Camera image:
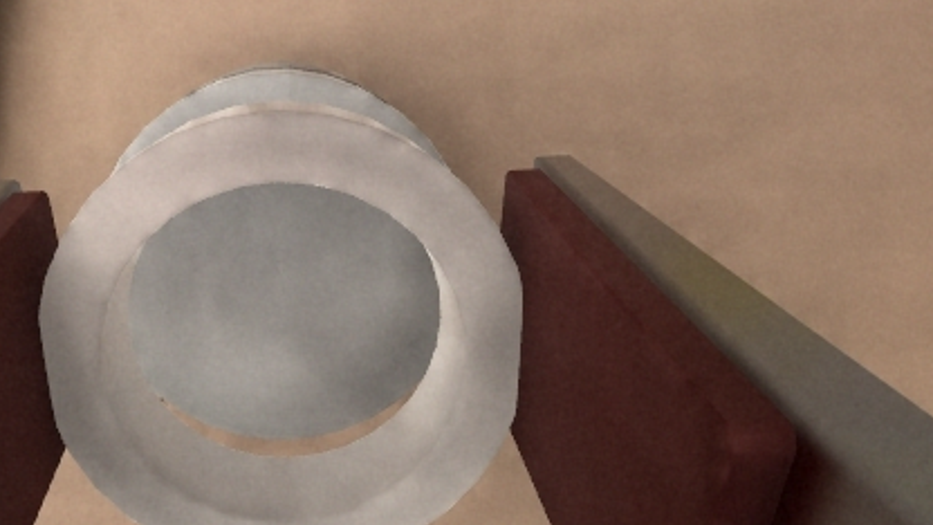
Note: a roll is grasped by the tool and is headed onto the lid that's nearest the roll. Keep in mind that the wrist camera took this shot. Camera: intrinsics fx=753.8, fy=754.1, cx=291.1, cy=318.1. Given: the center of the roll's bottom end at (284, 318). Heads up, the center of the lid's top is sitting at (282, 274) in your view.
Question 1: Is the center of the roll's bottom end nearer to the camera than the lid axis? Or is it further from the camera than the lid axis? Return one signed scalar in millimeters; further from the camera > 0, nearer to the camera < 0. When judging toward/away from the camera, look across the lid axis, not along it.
0.2
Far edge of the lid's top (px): (280, 444)
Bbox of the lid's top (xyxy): [90, 74, 471, 441]
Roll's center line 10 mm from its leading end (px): (283, 353)
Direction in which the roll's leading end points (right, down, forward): [0.00, -0.34, 0.94]
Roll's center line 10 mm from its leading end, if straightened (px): (284, 353)
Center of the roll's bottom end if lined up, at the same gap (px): (281, 316)
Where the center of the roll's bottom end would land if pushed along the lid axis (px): (284, 275)
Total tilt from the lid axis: 0.5°
